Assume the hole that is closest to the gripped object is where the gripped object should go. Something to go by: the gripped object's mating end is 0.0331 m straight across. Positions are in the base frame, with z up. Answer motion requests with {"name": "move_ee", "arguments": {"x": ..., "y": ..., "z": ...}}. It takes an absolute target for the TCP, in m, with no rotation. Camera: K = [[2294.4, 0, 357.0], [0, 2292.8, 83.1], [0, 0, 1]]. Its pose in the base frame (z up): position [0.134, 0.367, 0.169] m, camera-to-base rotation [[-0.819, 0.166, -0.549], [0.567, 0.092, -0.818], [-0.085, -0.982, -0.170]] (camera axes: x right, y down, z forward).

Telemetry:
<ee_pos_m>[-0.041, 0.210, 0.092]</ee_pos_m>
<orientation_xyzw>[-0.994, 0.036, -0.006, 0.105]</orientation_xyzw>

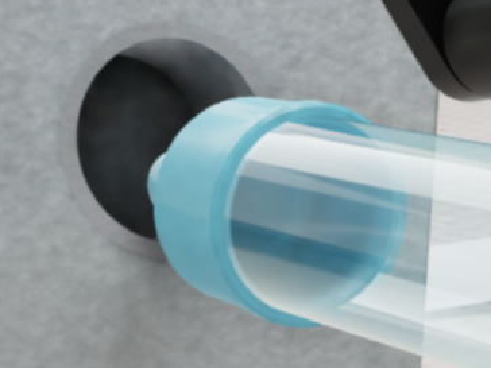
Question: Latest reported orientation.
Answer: [-0.994, 0.036, -0.006, 0.105]

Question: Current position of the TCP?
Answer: [-0.041, 0.210, 0.092]
